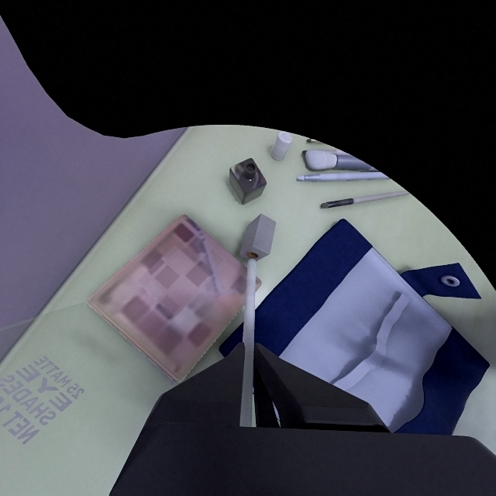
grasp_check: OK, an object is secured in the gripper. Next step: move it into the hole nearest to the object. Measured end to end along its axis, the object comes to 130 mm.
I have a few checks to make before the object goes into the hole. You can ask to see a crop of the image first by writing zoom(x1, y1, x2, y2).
zoom(190, 230, 290, 330)
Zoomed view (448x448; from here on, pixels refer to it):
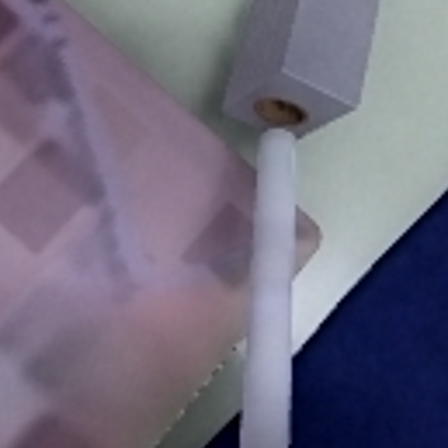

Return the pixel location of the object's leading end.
(278, 136)

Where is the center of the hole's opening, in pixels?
(280, 112)

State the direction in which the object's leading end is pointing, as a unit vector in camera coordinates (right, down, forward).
[0.05, -0.75, 0.66]

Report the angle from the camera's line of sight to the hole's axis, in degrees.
64°

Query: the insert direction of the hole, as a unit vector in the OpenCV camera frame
[0.23, -0.85, 0.47]

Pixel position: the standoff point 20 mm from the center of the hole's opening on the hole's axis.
(257, 206)

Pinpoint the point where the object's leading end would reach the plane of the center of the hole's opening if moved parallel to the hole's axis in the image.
(282, 120)

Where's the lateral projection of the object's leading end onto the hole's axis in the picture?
(276, 127)

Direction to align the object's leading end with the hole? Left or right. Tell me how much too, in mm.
Left, 0.7 mm

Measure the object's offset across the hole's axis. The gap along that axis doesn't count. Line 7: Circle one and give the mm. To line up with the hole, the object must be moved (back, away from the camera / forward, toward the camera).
Forward, toward the camera, 3.5 mm

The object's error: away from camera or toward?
Away from the camera.

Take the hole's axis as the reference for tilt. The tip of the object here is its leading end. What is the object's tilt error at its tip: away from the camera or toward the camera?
The tip is off by 13° away from the camera.
